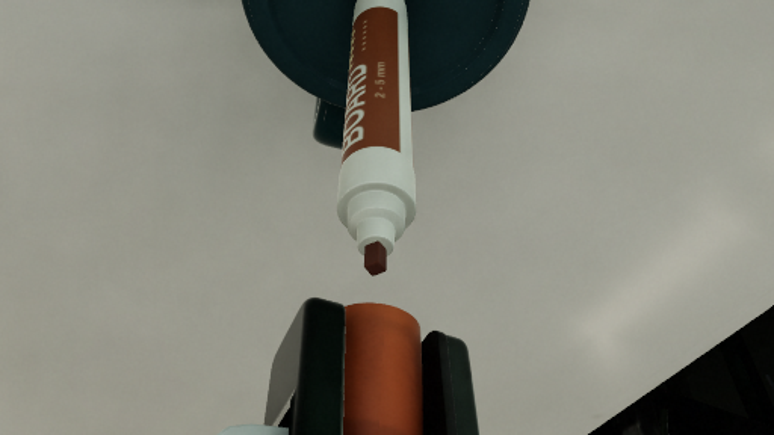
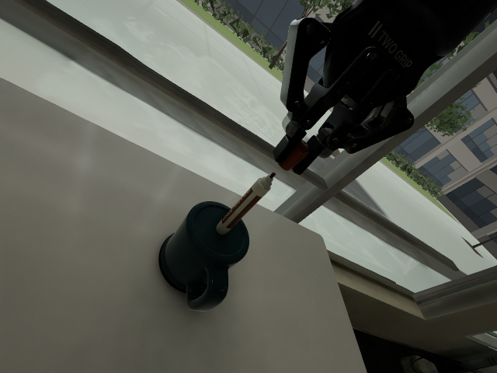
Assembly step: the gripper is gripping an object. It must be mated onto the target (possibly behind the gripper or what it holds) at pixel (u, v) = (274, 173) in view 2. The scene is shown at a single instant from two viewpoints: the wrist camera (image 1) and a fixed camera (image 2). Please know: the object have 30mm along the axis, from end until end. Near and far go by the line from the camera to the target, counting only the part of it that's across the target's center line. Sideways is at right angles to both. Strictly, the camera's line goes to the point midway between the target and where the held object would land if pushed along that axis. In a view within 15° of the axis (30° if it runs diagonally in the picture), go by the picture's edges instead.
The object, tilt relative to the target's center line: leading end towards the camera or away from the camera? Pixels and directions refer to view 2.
Away

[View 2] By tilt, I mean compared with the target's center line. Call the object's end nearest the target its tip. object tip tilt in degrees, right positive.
-2

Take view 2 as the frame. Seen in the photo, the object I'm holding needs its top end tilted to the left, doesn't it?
Yes
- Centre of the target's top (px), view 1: (375, 269)
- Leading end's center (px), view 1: (373, 327)
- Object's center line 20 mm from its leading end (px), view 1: (365, 429)
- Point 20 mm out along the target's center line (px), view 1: (373, 352)
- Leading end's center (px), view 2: (283, 163)
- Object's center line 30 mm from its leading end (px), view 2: (304, 143)
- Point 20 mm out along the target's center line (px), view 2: (287, 160)
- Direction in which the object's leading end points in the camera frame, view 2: [-0.56, 0.57, 0.60]
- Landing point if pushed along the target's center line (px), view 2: (274, 173)
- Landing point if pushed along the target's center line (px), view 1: (374, 269)

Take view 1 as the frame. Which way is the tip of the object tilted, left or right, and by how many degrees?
Right, 2 degrees
